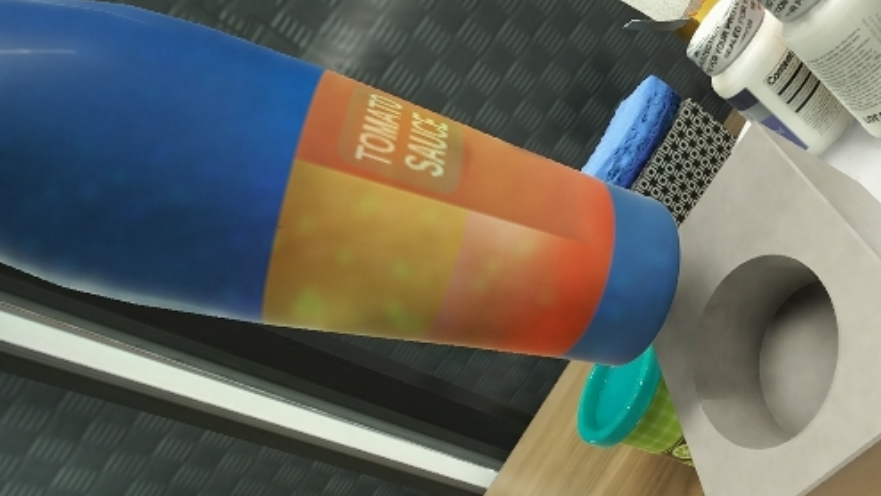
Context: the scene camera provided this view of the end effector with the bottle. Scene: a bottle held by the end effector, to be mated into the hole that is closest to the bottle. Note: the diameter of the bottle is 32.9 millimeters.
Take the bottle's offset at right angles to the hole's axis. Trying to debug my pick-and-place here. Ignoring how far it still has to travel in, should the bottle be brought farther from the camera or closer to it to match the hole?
Closer
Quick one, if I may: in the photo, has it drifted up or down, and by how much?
Up, 7.0 mm
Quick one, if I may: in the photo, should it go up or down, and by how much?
Down, 7.0 mm
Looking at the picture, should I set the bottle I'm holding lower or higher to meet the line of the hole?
lower
